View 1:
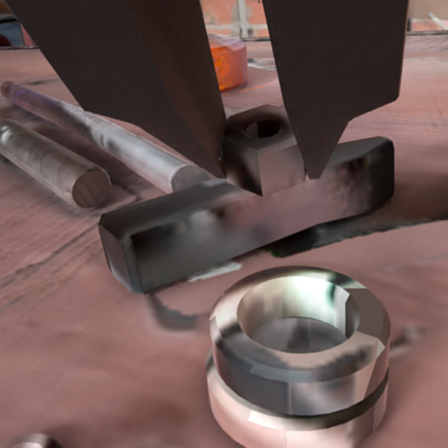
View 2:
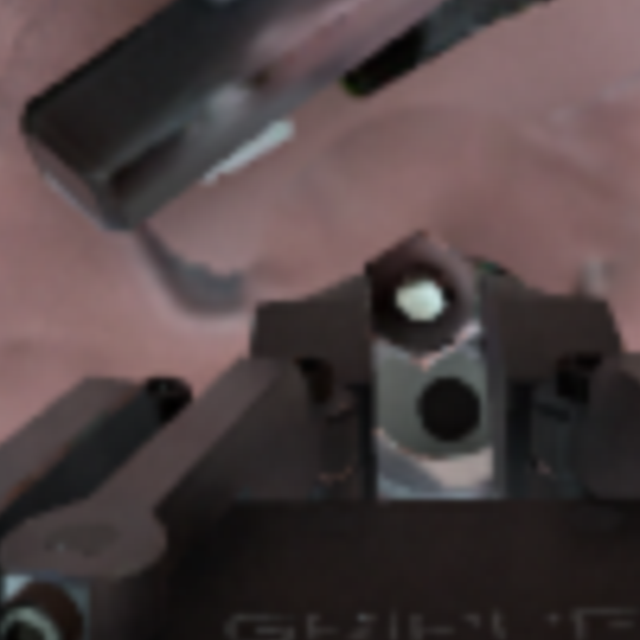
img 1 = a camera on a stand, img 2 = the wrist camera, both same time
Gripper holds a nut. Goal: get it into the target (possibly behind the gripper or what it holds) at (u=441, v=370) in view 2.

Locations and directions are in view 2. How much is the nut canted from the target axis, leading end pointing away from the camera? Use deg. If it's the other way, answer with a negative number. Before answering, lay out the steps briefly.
Leading end at (420, 304)
10 mm back along its center line: (422, 294)
If it were straight, that would be at (422, 272)
The difference has a component of 20.3 px toward the camera
At about 7.73 px/mm, that's 20.3 / 7.73 = 2.6 mm
Its top leans asin(2.6 / 10) = 15° that way, so its leading end points away from the camera
=> 15
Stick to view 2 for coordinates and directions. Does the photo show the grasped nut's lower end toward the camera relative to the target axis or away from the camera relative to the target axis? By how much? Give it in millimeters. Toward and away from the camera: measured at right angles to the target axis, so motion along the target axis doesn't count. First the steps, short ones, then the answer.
View 2: leading end at (420, 304), target at (441, 370)
View 1: leading end at (268, 171), target at (297, 311)
Let g be the gap along the axis, d the offset away from view 2's camera, and s the offset to the right in view 2
s ≈ -3.6 mm
In view 2 it looks 7.8 mm out along the axis: 0.34 g + 0.94 d + 0.02 s = 7.8
In view 1 it looks 24.8 mm out along the axis: 0.79 g + 0.6 d - 0.13 s = 24.8
Solving: g = 33.7 mm, d = -3.8 mm
=> toward, 3.8 mm
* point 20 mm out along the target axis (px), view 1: (294, 229)
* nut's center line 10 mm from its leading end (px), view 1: (262, 125)
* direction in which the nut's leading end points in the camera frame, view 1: [0.16, 0.76, 0.62]
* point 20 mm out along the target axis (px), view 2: (446, 317)
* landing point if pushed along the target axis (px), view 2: (413, 395)
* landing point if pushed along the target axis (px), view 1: (276, 320)
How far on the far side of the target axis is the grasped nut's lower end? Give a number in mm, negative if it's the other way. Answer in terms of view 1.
-3.1
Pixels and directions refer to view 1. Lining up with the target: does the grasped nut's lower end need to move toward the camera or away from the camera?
away
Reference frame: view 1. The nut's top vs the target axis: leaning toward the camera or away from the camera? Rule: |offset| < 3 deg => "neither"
toward
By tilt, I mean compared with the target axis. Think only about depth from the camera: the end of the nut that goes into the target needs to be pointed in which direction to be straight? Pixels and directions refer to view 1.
Toward the camera
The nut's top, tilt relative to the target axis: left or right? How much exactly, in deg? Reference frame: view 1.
left, 2 deg
